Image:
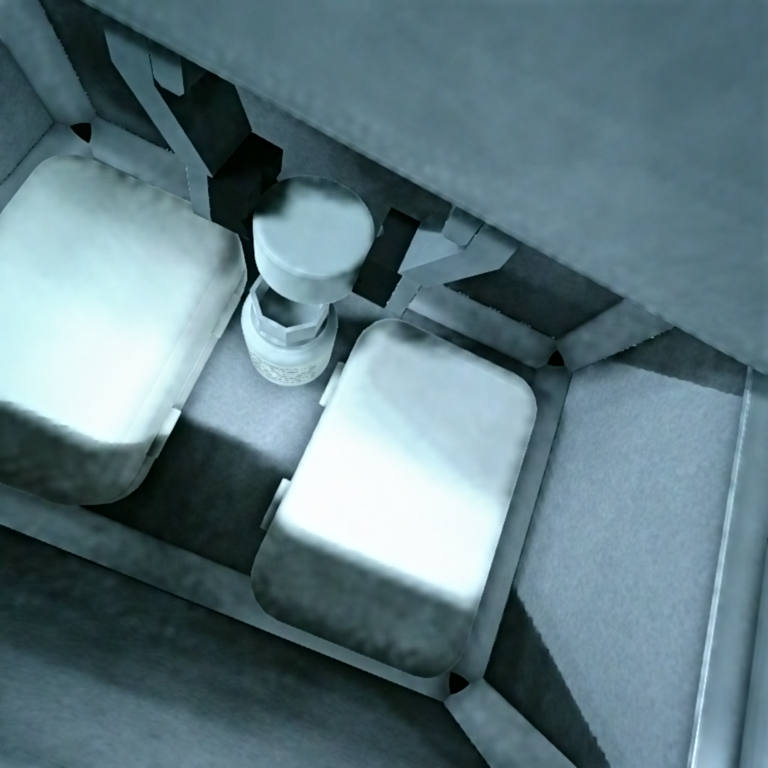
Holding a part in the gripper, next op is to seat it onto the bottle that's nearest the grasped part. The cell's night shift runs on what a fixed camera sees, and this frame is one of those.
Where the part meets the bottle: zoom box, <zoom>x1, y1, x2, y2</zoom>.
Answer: <zoom>170, 160, 410, 400</zoom>
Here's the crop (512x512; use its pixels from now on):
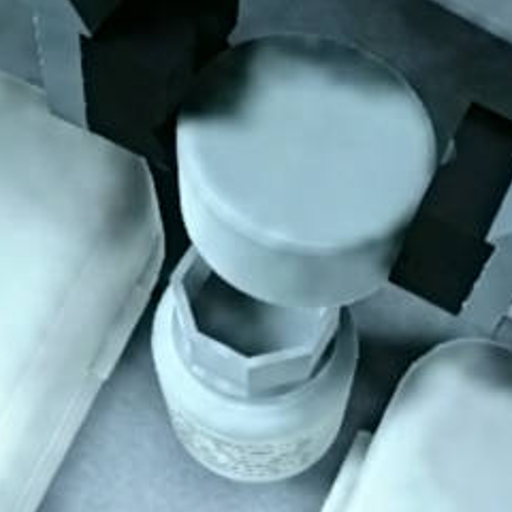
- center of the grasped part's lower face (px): (302, 205)
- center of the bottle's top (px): (256, 290)
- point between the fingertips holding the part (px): (302, 197)
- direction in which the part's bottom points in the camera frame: [-0.23, 0.30, 0.92]
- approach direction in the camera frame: [-0.20, 0.24, 0.95]
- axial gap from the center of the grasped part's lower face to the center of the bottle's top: 19.6 mm
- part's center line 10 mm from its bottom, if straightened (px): (305, 161)
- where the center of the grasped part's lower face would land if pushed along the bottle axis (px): (296, 274)

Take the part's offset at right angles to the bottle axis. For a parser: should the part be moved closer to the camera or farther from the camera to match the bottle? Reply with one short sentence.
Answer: It should be moved closer to the camera.

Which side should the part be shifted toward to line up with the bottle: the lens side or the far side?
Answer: the lens side

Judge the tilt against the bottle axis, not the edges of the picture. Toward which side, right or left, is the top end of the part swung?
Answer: right

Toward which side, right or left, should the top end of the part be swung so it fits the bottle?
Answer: left
